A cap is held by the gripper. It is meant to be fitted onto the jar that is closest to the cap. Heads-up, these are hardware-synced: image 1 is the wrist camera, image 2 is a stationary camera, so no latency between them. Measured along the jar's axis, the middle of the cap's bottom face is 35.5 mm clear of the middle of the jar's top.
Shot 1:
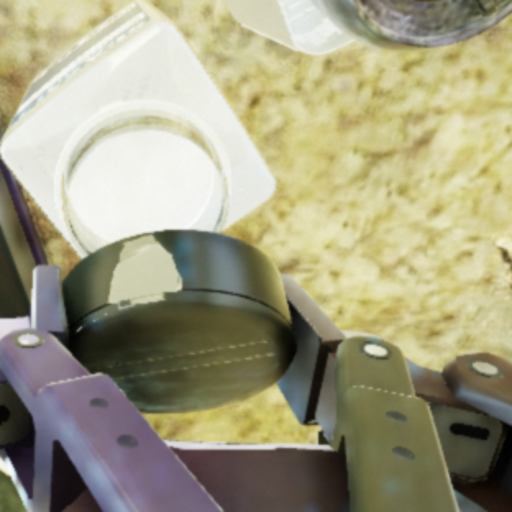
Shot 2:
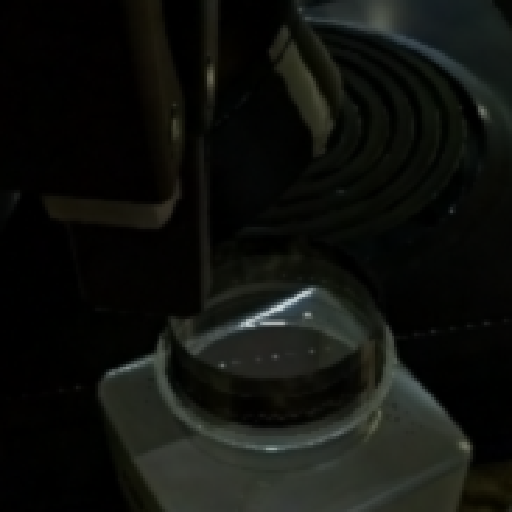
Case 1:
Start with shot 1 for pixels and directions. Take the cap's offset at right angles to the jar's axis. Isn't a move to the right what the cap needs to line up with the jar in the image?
No
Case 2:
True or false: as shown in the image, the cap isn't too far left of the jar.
True
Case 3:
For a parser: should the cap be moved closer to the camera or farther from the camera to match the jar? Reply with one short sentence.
It should be moved closer to the camera.
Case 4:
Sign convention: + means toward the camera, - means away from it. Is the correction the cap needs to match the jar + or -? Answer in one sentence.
The correction is +.
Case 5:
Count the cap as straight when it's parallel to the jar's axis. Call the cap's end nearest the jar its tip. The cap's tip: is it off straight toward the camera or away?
Toward, by 27°.
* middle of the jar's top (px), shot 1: [145, 207]
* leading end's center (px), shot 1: [167, 298]
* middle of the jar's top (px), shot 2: [272, 301]
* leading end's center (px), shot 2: [208, 163]
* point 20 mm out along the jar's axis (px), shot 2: [270, 223]
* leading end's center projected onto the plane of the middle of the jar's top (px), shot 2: [221, 310]
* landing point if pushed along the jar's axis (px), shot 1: [155, 241]
